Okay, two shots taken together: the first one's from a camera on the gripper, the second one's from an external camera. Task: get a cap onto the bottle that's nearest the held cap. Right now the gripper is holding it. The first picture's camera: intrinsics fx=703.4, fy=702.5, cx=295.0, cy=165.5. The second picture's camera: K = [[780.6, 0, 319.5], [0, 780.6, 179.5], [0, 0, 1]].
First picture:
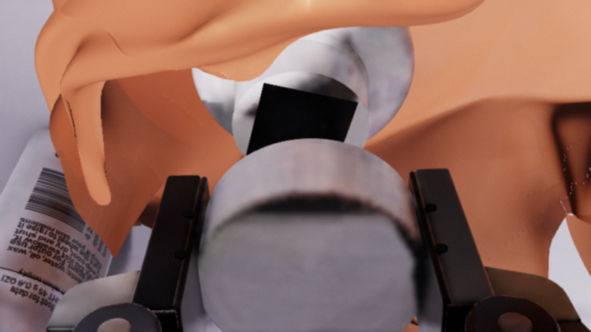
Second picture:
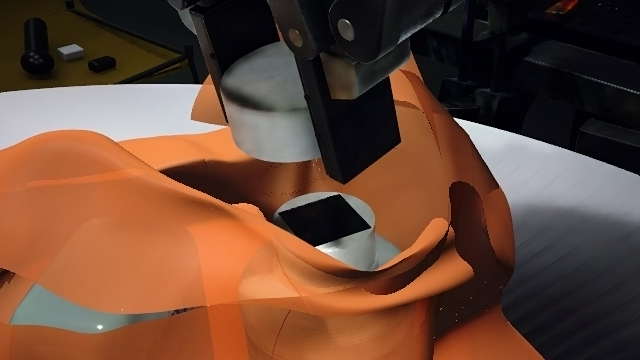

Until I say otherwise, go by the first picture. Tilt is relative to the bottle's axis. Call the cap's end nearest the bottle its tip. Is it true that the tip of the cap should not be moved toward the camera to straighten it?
No

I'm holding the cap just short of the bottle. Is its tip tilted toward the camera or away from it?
Away from the camera.

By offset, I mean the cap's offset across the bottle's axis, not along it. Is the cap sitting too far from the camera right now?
No

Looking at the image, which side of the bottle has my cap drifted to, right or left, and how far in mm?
Right, 2.7 mm
